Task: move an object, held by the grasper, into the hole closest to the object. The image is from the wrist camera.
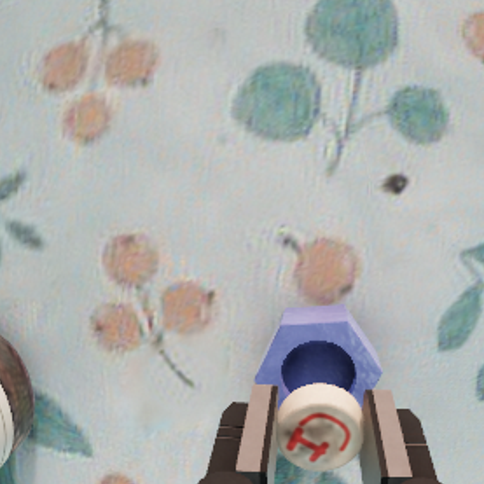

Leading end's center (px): [320, 417]
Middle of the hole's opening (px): [318, 377]
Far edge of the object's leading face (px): [319, 451]
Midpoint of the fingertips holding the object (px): [320, 430]
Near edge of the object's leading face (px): [320, 381]
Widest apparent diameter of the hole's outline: 76 px
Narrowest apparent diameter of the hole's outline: 71 px
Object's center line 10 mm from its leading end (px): [319, 439]
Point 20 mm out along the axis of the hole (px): [318, 400]
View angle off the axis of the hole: 21°
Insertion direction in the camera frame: [0.01, -0.28, 0.96]
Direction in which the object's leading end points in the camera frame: [0.01, -0.43, 0.90]
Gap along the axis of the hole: 31.8 mm
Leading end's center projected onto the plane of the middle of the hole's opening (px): [320, 377]
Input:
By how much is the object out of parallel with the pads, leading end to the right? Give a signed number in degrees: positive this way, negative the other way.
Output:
1
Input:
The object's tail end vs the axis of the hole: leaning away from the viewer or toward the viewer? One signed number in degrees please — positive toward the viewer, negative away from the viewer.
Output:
-9
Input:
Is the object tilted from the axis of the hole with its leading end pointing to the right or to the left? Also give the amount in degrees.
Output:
0°
